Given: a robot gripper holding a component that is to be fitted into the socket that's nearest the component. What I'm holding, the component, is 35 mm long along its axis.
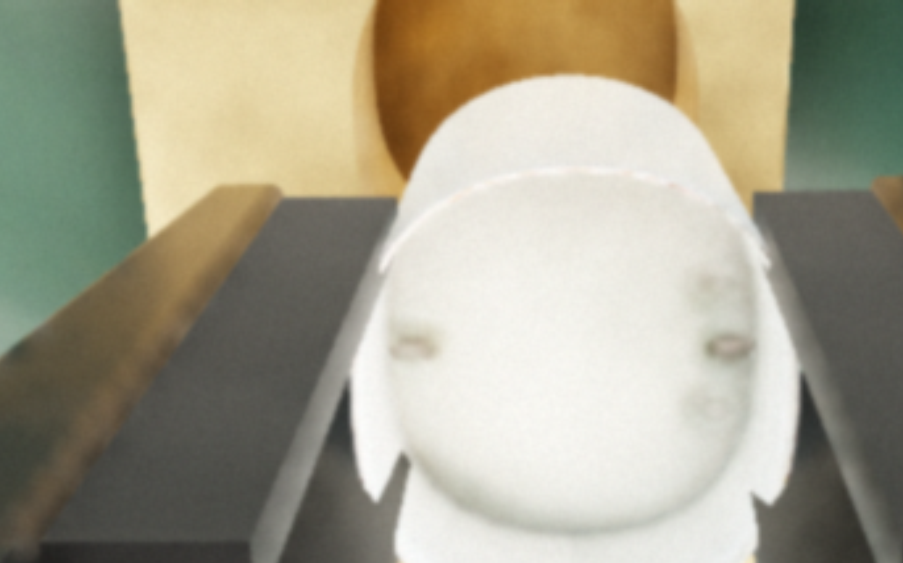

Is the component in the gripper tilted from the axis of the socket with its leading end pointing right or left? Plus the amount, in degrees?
0 degrees
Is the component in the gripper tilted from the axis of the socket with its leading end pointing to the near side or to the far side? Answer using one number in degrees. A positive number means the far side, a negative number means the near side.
4
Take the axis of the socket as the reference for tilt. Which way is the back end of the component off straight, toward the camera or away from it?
Toward the camera, by 4°.
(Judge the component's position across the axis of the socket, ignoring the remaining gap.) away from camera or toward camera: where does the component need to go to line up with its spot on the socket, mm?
toward camera, 9.2 mm
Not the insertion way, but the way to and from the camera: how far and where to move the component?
9.2 mm closer to the camera
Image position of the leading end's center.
(565, 264)
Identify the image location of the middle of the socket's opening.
(525, 130)
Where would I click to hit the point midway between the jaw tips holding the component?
(575, 360)
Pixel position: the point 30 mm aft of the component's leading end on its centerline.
(572, 387)
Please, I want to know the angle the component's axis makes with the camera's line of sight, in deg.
15 degrees
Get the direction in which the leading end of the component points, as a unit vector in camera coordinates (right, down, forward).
[0.02, -0.41, 0.91]
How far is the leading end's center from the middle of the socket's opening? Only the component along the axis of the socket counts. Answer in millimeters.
Unclear when looking along the axis: about 3 to 18 mm. A side view would settle it.
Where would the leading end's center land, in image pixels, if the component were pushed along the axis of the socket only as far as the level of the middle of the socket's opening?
(563, 237)
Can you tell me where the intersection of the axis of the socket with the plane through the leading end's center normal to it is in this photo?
(525, 153)
